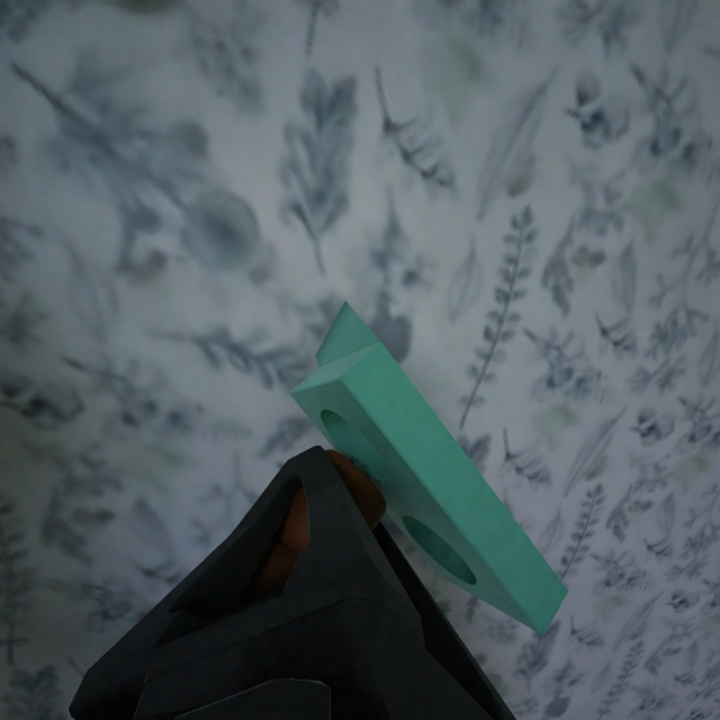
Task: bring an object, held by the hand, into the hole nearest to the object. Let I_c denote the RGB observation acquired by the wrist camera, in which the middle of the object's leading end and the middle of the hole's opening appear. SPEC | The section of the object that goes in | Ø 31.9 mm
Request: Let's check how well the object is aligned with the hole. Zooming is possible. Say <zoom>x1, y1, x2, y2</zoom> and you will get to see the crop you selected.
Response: <zoom>100, 320, 450, 670</zoom>
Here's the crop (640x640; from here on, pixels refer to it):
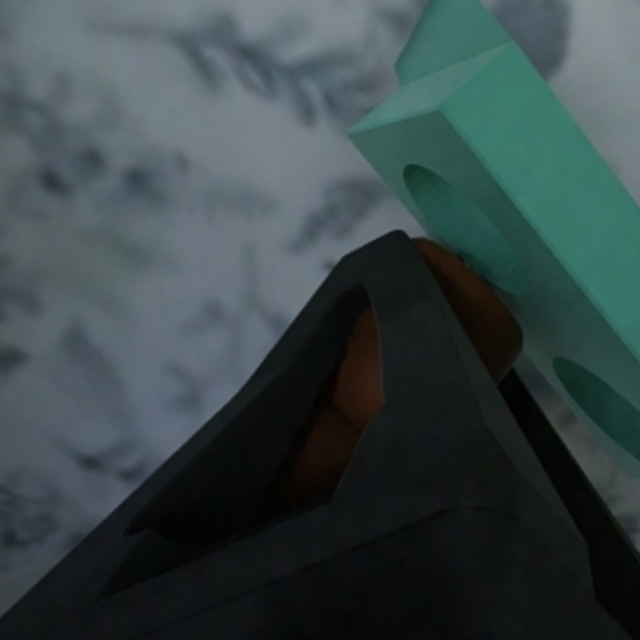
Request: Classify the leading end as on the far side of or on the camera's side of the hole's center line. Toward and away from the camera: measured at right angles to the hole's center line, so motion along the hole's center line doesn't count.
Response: far side
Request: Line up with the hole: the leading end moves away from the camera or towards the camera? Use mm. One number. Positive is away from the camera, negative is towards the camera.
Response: -13
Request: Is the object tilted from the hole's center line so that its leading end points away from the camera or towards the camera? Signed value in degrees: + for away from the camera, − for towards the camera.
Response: -2.4
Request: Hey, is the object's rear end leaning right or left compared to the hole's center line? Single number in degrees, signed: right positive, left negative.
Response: +1.5
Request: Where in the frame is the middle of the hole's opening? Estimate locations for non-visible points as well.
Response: [463, 230]
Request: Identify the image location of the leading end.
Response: [469, 287]
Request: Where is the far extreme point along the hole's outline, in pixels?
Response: [450, 247]
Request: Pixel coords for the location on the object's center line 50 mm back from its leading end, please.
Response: [275, 503]
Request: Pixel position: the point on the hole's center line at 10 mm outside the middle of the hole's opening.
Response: [426, 268]
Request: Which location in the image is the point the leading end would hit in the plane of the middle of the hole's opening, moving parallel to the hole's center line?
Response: [482, 273]
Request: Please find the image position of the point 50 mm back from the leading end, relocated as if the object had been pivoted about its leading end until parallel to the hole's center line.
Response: [268, 499]
